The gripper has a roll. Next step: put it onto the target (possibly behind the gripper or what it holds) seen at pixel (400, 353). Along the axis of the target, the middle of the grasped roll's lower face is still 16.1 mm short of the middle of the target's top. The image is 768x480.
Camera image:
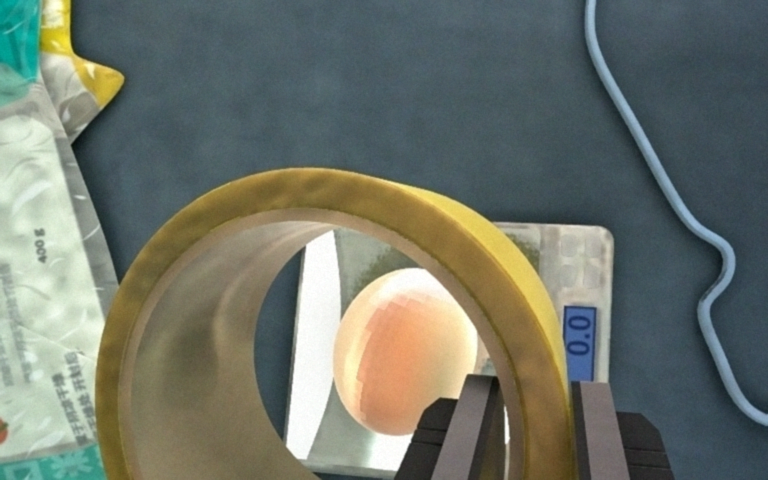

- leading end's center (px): [379, 363]
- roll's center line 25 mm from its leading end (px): [348, 387]
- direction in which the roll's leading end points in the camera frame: [0.29, -0.03, 0.96]
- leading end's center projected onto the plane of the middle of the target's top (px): [385, 357]
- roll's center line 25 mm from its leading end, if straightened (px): [366, 373]

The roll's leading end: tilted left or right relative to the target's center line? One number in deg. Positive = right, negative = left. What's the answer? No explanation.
11

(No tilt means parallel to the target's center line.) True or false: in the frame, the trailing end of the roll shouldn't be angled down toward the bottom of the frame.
True

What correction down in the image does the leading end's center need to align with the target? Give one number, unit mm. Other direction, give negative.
-1.4

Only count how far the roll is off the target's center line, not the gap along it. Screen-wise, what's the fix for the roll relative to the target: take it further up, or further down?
Take it further up on the screen.

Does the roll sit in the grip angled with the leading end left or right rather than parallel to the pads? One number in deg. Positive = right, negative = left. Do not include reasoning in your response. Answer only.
0
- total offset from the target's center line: 4.7 mm
